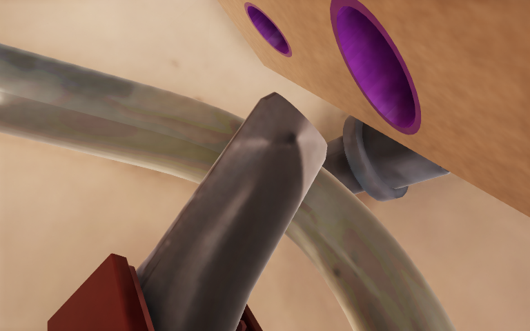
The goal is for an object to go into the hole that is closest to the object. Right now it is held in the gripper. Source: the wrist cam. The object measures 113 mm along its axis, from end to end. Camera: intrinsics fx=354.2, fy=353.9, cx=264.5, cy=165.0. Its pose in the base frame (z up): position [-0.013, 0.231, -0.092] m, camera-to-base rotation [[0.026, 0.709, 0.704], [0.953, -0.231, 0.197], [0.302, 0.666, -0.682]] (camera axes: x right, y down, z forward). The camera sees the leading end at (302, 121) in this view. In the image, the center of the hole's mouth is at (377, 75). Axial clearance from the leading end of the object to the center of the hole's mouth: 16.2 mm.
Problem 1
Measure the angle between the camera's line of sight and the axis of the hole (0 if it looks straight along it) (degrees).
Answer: 68
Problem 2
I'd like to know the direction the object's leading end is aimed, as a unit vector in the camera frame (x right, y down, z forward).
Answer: [0.54, -0.84, 0.09]
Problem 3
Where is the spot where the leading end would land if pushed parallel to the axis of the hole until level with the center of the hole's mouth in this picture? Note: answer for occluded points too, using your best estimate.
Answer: (346, 78)
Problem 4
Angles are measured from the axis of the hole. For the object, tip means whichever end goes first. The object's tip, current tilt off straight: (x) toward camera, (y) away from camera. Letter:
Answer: y
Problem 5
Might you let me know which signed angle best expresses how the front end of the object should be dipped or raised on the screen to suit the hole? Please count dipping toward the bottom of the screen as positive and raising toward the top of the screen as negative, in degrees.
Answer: +13°
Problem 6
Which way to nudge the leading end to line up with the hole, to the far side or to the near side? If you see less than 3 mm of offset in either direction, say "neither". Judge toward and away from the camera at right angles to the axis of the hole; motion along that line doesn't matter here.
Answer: Near side
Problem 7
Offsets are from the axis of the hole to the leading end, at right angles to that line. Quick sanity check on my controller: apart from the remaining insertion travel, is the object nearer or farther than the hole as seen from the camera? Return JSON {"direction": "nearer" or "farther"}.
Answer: {"direction": "farther"}
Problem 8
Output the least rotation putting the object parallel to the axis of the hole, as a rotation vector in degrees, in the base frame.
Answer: [12, 5, -5]
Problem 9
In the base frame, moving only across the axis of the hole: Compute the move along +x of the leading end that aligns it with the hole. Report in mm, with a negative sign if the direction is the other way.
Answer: -8.7
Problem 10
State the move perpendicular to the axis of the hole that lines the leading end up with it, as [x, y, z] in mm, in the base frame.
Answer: [-8.7, -0.7, 13.8]
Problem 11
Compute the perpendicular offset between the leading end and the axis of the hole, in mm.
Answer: 16.4
